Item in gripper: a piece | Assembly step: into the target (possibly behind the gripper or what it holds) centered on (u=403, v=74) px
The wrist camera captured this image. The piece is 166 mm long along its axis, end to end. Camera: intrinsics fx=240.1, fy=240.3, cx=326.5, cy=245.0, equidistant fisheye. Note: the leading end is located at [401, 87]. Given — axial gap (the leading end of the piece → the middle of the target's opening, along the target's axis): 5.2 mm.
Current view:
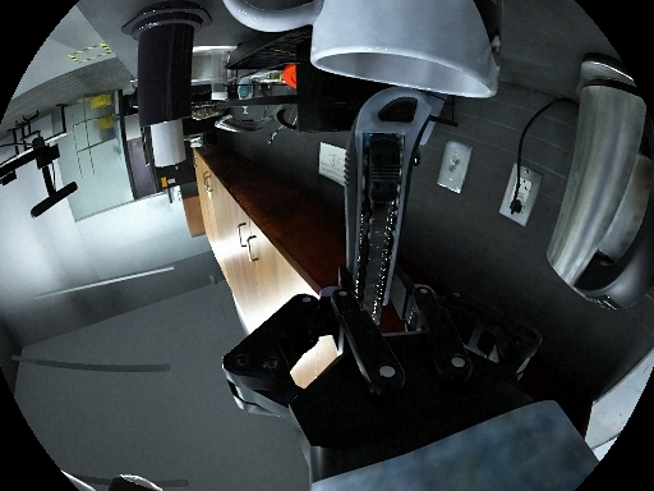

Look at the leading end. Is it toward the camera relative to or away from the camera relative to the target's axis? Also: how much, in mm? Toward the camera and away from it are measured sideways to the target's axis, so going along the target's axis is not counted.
Hard to tell from this view: probably between 5.0 mm away and 22.0 mm away. I'd look again from closer, or from another side.

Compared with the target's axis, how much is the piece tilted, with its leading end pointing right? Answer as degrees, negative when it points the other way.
-5

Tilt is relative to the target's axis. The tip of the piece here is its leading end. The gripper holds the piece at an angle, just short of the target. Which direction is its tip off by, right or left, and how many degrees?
Left, 5 degrees

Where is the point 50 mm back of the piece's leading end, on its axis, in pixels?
[396, 177]

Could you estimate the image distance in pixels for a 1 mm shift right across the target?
2.1

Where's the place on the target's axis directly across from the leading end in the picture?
[402, 84]

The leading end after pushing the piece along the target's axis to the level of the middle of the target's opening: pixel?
[402, 77]

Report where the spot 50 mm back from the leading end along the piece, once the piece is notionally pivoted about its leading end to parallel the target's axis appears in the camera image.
[389, 175]
